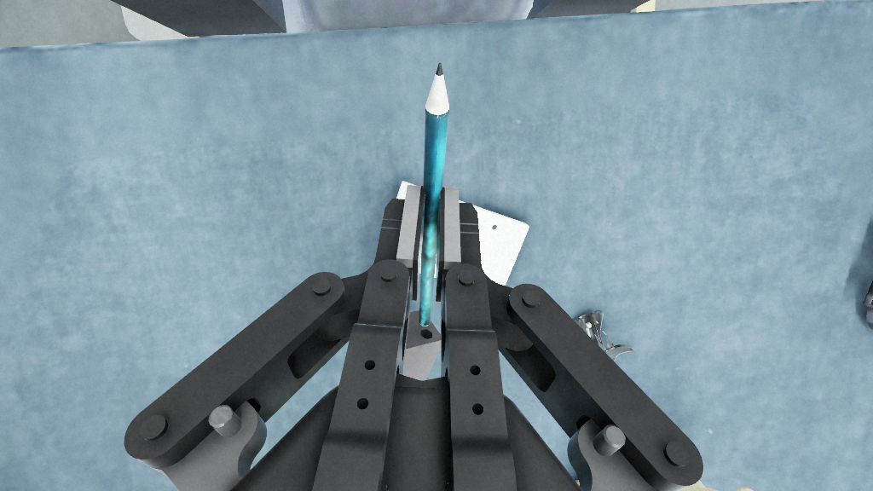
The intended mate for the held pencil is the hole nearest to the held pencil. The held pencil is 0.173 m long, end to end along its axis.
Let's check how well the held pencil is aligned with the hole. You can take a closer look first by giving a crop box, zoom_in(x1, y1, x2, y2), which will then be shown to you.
zoom_in(360, 260, 460, 360)
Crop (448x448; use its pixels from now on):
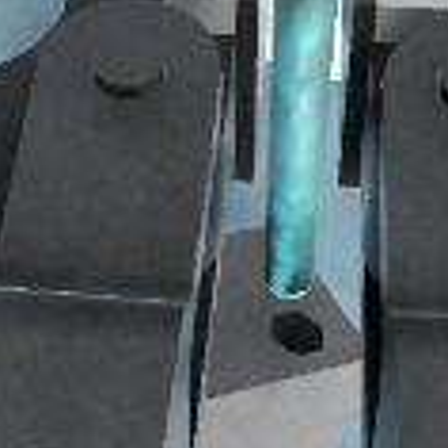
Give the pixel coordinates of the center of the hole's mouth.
[297, 332]
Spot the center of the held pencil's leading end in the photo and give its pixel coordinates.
[288, 278]
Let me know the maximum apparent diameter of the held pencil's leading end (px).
48 px
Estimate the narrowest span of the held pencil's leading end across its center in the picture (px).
45 px
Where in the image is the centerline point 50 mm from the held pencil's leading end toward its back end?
[298, 107]
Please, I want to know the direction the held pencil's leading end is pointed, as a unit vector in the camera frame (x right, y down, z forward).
[-0.05, 0.54, 0.84]
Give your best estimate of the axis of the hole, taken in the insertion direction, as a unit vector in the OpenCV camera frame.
[-0.30, 0.81, 0.51]
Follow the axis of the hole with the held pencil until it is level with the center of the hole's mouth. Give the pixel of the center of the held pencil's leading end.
[274, 315]
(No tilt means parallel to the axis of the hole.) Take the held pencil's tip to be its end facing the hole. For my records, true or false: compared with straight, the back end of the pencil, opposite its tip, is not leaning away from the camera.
True
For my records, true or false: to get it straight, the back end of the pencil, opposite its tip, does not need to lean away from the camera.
False
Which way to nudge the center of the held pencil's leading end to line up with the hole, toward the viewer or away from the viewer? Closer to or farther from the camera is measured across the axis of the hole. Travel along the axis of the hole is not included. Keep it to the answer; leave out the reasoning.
toward
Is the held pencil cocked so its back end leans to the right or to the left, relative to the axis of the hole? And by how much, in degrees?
left, 7°
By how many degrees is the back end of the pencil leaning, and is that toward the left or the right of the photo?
7°, toward the left.
